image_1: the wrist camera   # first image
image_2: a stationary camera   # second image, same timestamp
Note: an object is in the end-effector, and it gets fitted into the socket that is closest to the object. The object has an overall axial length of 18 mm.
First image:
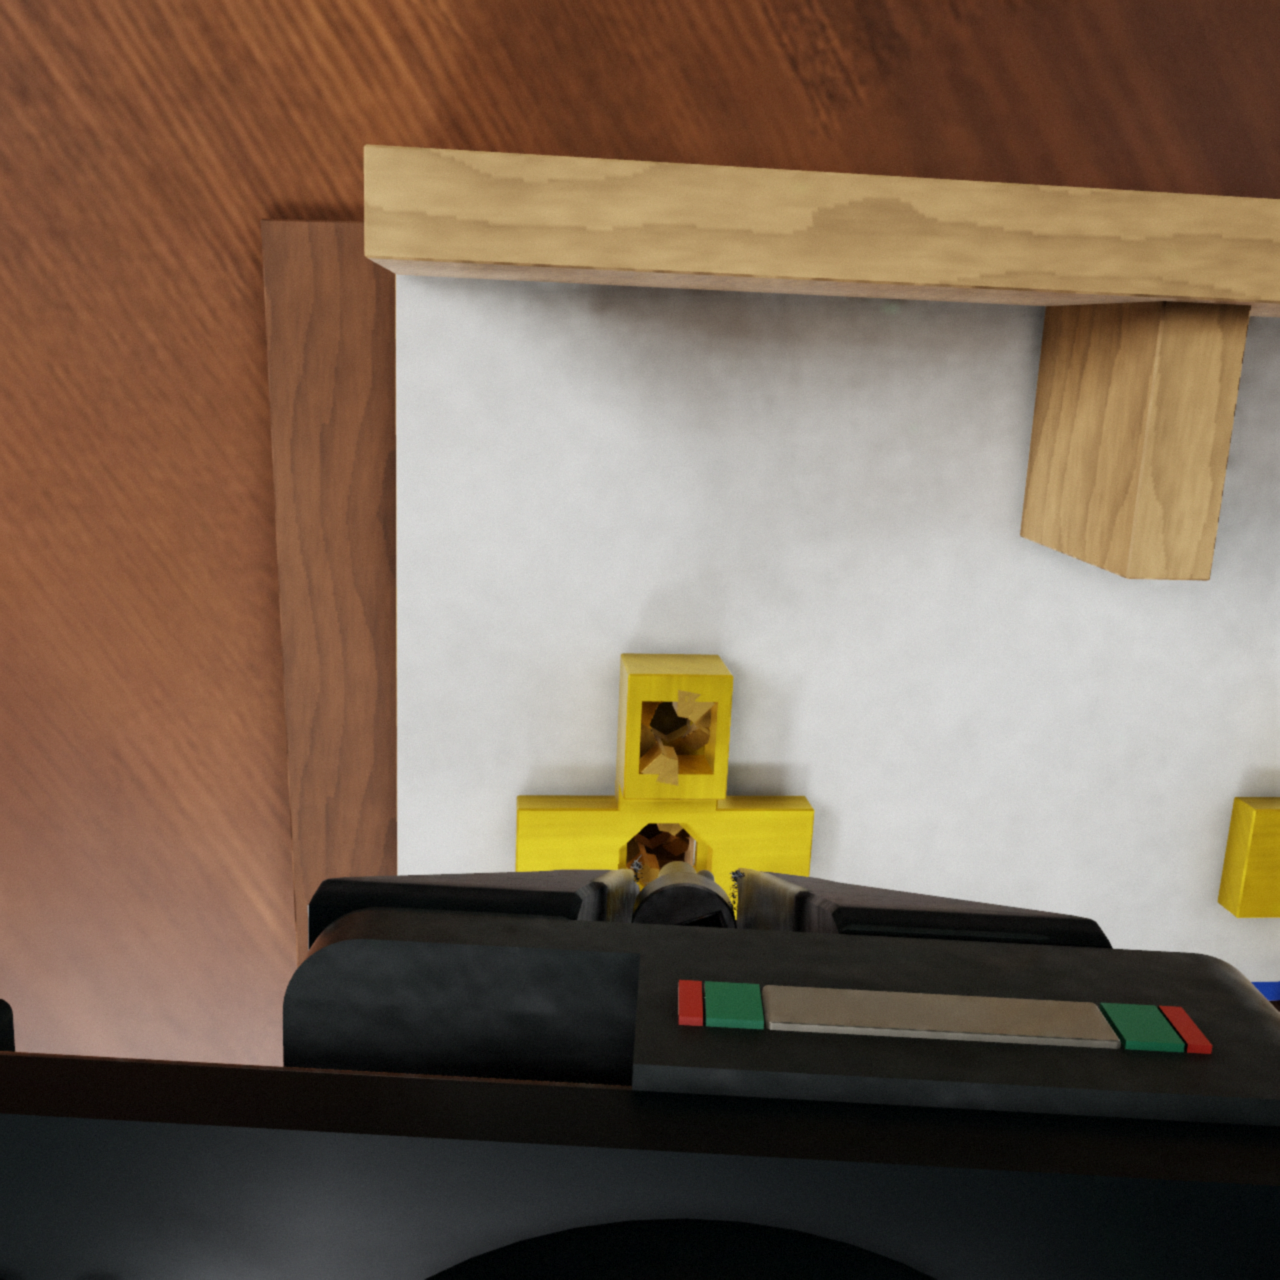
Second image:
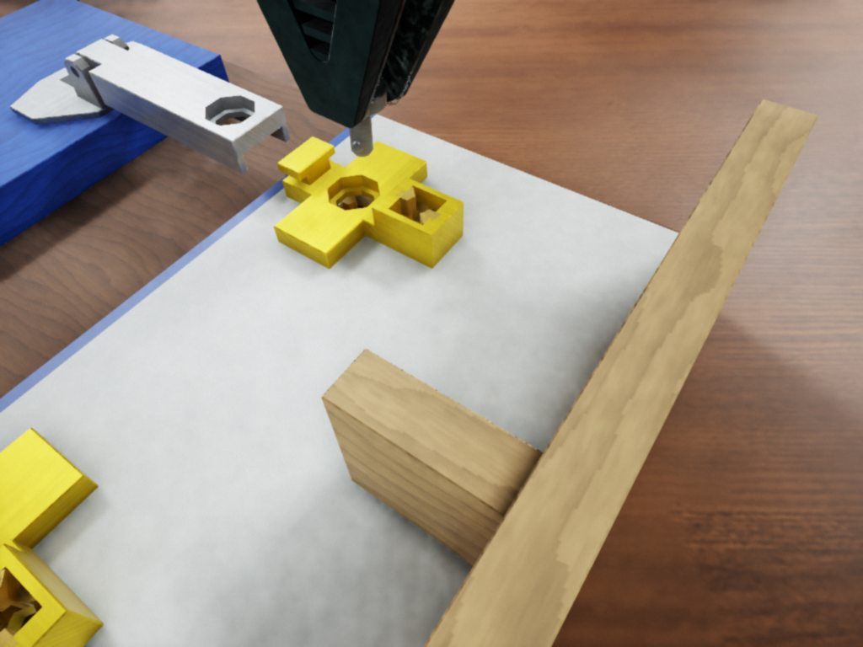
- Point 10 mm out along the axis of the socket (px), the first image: (673, 894)
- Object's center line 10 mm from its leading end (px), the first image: (680, 905)

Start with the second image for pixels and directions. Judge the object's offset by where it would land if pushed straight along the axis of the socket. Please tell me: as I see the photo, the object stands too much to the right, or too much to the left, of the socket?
Too much to the right

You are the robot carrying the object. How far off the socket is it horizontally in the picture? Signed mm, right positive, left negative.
+4.3 mm
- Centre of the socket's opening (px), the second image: (353, 192)
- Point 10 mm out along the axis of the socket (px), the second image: (348, 164)
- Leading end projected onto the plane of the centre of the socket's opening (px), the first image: (663, 834)
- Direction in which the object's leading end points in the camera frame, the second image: [-0.01, 0.67, 0.75]
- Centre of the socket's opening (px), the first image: (665, 867)

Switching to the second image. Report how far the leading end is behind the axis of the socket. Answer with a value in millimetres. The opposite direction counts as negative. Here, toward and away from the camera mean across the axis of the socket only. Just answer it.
-3.7
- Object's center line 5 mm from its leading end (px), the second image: (361, 136)
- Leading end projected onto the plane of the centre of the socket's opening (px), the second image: (369, 198)
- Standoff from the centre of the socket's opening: 15.7 mm

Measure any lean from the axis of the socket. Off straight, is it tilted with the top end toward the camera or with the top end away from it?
Top away

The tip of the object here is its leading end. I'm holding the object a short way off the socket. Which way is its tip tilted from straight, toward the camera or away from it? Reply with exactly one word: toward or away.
toward
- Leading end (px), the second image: (362, 153)
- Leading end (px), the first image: (677, 875)

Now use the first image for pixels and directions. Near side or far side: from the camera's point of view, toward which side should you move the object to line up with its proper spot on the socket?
Far side
